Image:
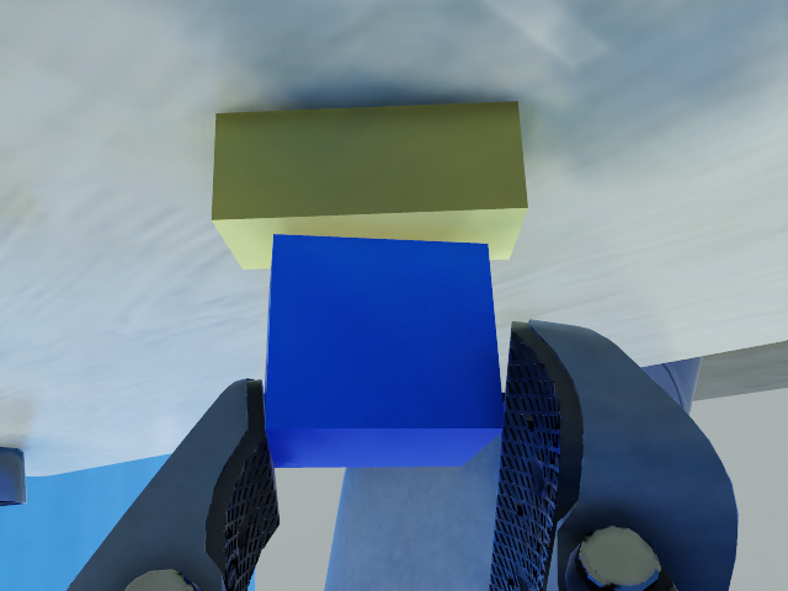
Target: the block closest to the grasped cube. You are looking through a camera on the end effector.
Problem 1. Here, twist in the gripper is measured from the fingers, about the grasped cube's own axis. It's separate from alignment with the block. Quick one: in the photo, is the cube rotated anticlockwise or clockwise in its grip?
It's rotated clockwise in its grip.
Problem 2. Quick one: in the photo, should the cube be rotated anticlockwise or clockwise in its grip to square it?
It should be rotated anticlockwise in its grip.
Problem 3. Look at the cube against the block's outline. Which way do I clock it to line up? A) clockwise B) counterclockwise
B
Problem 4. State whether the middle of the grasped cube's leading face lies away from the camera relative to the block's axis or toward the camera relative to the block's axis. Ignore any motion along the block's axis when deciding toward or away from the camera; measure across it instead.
Away
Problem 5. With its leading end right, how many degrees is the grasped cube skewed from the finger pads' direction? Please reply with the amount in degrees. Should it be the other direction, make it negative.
0
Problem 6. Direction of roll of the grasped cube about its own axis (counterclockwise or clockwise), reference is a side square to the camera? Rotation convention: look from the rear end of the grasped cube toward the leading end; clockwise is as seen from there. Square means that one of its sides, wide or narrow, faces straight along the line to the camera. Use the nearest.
Clockwise
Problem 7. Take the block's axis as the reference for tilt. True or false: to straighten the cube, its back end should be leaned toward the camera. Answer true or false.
false
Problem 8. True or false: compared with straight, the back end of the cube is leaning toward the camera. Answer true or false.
true
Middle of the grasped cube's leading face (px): (371, 272)
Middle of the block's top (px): (372, 241)
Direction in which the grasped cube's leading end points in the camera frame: [-0.03, -0.91, 0.42]
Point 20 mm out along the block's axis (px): (375, 350)
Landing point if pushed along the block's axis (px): (370, 246)
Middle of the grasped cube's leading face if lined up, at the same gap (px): (373, 267)
